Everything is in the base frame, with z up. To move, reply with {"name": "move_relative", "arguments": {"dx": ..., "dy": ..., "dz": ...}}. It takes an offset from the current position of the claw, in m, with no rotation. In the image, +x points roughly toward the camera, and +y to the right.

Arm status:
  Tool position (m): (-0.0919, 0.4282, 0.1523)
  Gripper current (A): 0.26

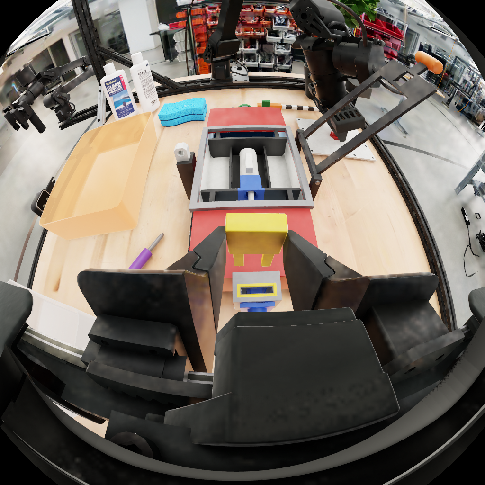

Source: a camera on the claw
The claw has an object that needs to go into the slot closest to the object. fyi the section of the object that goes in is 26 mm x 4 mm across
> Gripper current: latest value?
0.26 A
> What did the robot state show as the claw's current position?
(-0.0919, 0.4282, 0.1523)
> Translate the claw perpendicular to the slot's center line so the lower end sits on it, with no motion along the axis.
{"name": "move_relative", "arguments": {"dx": 0.0116, "dy": 0.0046, "dz": 0.0000}}
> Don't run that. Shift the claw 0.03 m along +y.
{"name": "move_relative", "arguments": {"dx": 0.0000, "dy": 0.0300, "dz": 0.0000}}
